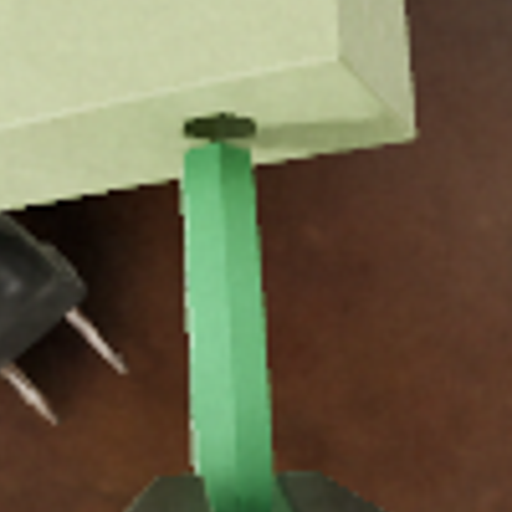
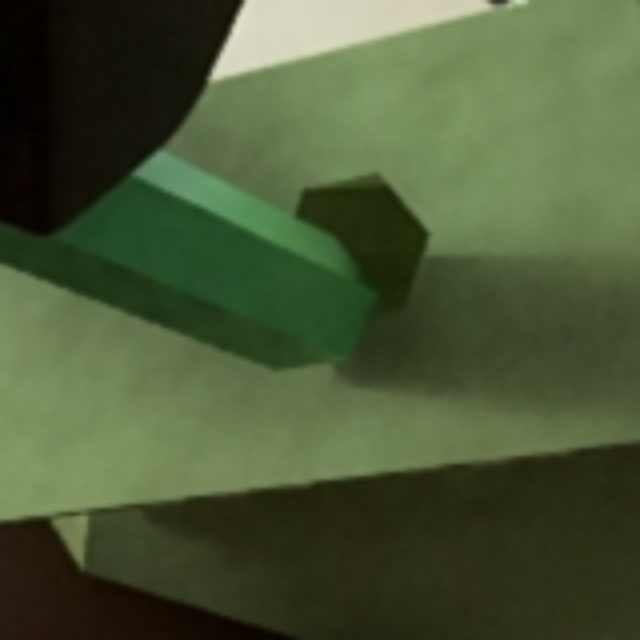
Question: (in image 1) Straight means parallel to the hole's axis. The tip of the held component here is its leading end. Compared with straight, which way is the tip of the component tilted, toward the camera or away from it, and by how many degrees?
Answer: Away from the camera, 14°

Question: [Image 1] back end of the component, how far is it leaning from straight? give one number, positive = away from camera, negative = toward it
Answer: -14°

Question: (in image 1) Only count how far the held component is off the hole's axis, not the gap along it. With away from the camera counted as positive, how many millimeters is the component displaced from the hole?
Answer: 3 mm
